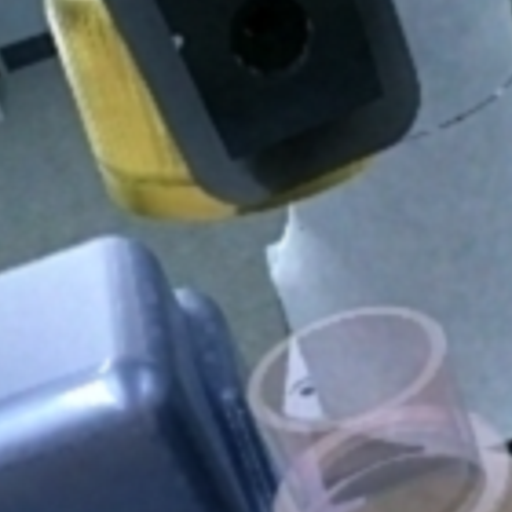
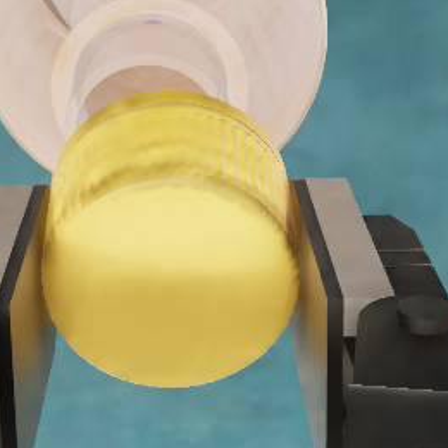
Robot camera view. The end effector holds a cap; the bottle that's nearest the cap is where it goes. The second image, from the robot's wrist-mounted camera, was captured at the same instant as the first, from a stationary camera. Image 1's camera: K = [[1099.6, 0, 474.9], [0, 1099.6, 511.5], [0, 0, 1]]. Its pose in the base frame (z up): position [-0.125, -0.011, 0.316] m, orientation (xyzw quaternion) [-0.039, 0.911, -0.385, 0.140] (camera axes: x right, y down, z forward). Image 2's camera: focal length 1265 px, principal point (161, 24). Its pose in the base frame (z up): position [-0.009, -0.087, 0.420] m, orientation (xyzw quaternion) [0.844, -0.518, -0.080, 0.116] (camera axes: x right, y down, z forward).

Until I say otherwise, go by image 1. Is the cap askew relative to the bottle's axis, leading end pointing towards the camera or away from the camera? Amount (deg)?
towards, 1°

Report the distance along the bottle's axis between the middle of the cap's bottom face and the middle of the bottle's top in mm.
26.7 mm

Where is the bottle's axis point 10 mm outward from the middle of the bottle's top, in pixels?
(319, 295)

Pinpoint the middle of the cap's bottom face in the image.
(249, 155)

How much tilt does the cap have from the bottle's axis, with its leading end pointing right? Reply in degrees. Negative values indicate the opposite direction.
-6

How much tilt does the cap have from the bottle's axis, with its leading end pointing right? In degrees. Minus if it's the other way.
-6

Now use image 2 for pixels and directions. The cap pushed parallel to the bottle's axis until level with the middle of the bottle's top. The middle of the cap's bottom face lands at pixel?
(171, 123)

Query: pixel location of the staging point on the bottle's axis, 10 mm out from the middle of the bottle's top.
(146, 160)

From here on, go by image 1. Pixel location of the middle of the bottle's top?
(345, 364)

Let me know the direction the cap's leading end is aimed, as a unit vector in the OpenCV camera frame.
[0.13, 0.76, 0.64]

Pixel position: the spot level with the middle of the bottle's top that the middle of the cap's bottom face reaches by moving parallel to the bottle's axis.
(326, 355)

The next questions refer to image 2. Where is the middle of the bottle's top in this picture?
(147, 134)

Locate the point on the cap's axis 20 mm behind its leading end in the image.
(171, 286)

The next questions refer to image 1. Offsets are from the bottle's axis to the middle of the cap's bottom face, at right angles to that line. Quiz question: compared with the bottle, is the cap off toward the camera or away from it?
Away from it

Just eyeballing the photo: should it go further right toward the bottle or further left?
It should go further right.

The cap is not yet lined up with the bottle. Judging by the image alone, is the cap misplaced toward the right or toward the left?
Toward the left

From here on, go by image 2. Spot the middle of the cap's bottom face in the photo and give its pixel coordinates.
(169, 197)

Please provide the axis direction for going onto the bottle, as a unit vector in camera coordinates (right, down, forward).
[0.01, -0.28, 0.96]
